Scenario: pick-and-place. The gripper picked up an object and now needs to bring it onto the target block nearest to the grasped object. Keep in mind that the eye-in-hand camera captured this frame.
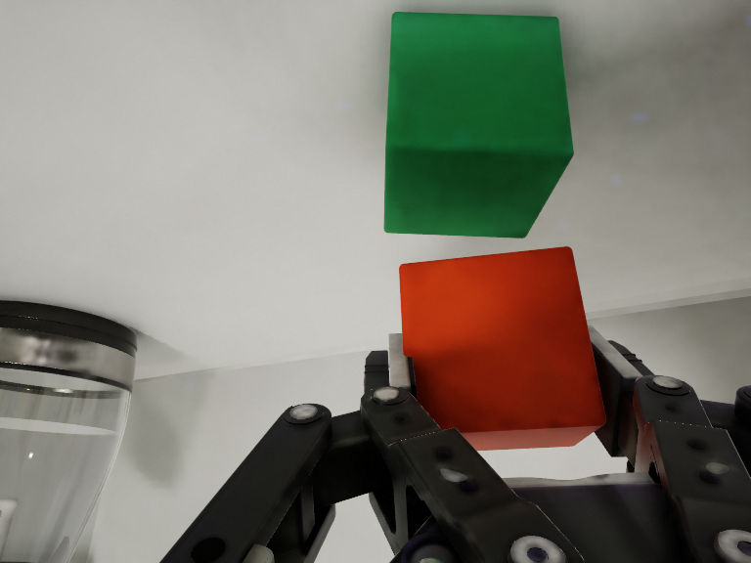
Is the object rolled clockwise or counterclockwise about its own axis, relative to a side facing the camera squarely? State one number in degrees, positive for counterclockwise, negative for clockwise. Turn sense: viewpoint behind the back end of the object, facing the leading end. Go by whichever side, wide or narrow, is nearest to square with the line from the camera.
-3
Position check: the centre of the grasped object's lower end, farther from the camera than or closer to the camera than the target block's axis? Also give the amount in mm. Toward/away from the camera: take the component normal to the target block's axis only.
Farther, 24.0 mm
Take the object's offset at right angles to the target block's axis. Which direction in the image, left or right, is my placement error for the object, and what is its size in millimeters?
Right, 4.7 mm
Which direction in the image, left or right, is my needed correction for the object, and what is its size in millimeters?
Left, 4.7 mm
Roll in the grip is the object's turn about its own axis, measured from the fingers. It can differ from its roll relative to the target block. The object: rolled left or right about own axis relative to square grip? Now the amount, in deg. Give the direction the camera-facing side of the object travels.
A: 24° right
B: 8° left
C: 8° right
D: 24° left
B
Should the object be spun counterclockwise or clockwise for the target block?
Clockwise
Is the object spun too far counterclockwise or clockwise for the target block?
Counterclockwise
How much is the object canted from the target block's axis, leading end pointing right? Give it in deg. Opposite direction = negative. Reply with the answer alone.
-5
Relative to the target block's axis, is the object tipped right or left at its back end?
Right
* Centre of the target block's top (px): (465, 200)
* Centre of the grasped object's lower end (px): (482, 286)
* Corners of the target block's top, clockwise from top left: (384, 148), (576, 155), (526, 240), (382, 234)
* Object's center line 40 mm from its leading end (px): (497, 408)
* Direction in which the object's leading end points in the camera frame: [-0.03, -0.91, 0.40]
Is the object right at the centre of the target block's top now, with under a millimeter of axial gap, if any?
No
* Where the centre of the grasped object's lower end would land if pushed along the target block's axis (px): (481, 235)
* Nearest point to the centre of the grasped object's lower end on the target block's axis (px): (466, 256)
